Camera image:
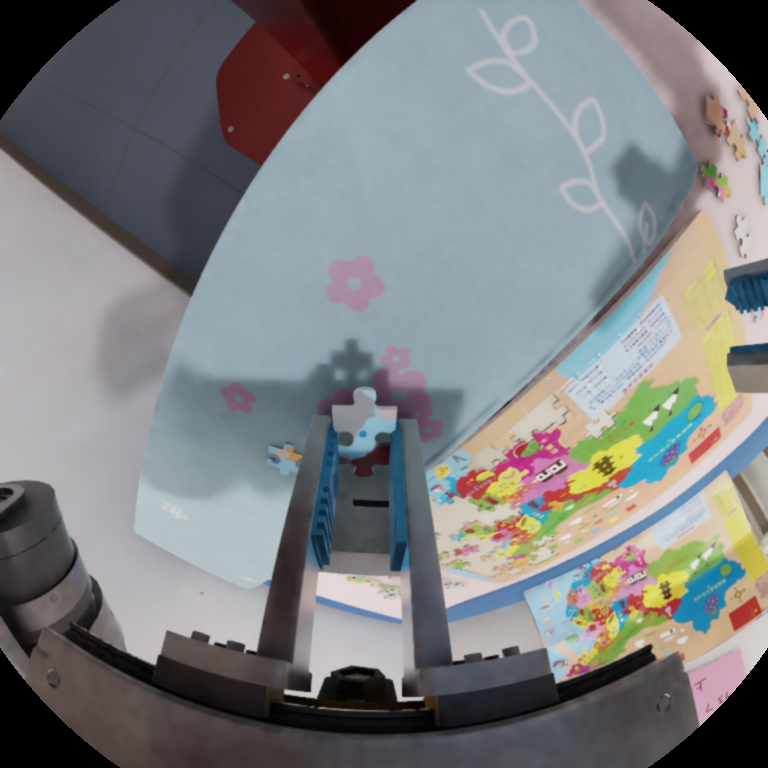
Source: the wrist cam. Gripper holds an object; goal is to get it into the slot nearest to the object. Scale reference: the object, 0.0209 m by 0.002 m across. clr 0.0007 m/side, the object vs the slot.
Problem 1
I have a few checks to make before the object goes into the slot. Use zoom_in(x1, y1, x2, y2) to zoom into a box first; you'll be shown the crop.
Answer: zoom_in(220, 360, 440, 580)
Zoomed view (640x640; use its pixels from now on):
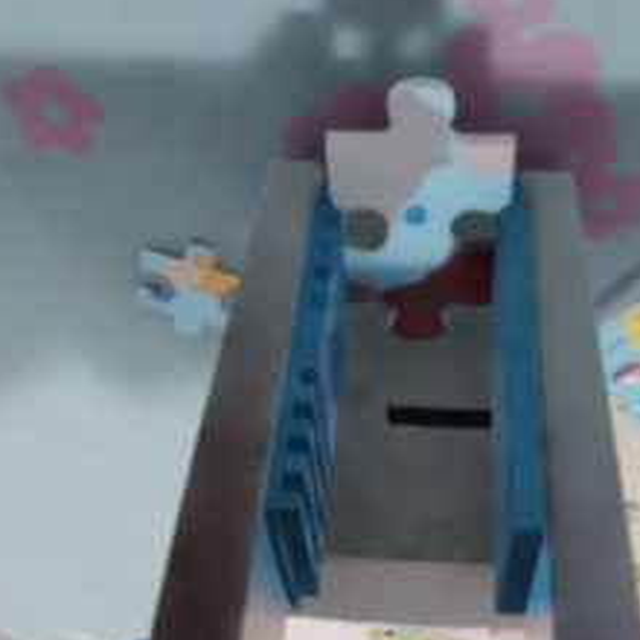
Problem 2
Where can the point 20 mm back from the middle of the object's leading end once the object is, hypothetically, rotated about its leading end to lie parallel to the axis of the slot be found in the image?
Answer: (417, 234)
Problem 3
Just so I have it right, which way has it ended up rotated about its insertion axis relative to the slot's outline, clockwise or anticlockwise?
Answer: Anticlockwise
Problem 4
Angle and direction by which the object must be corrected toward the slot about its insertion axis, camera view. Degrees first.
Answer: 3° clockwise
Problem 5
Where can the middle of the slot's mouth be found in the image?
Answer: (459, 418)
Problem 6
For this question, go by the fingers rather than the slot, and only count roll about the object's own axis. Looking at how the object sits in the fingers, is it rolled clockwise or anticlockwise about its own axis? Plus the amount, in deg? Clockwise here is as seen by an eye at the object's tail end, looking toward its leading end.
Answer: Anticlockwise, 2°
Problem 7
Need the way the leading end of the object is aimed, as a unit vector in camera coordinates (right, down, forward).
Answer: [-0.05, 0.83, 0.56]
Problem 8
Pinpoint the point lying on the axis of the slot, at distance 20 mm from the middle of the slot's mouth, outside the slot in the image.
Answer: (463, 339)
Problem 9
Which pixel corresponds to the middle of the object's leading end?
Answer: (418, 337)
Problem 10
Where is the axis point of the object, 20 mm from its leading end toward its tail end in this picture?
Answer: (419, 231)
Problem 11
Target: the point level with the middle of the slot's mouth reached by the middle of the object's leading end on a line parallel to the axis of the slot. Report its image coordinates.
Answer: (418, 426)
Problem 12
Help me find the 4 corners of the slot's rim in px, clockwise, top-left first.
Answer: (387, 405), (532, 411), (532, 430), (385, 424)
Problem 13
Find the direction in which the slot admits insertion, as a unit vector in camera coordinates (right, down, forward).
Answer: [-0.04, 0.82, 0.58]
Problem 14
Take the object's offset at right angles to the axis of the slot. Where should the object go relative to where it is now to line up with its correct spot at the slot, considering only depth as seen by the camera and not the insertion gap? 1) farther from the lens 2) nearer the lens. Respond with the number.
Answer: 1
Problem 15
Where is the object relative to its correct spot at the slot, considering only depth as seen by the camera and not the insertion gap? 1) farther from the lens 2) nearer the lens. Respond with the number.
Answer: 2
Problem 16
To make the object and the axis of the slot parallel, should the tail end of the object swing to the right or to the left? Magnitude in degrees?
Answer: Left, 1°
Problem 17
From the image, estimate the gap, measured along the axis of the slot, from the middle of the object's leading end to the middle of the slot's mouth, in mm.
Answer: 22.3 mm
